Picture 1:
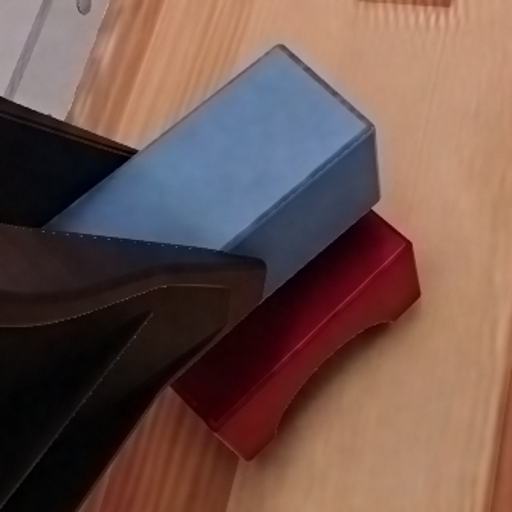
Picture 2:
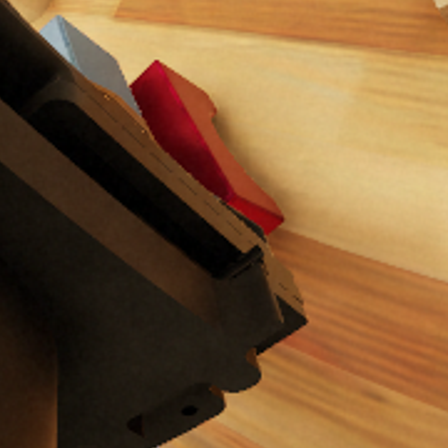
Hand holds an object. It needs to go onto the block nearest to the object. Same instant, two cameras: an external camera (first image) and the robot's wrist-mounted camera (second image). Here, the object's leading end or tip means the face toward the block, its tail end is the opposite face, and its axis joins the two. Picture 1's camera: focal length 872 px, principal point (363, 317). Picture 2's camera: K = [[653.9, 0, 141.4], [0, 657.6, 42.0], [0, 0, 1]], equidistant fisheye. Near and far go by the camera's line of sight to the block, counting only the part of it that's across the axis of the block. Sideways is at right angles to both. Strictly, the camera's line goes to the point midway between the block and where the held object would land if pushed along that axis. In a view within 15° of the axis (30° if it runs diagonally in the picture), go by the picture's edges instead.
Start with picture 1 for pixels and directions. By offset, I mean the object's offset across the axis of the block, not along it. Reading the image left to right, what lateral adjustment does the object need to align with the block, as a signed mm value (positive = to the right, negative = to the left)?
+1.9 mm

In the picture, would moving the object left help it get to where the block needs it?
No

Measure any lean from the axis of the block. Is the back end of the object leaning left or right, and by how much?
Right, 3°

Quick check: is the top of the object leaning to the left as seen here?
No.

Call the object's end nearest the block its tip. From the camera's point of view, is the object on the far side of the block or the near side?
The far side

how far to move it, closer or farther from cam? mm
closer, 6.9 mm

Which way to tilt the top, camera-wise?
Away from the camera.

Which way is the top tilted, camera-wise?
Toward the camera.

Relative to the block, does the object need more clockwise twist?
No.

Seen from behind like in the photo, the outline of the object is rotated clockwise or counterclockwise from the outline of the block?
clockwise
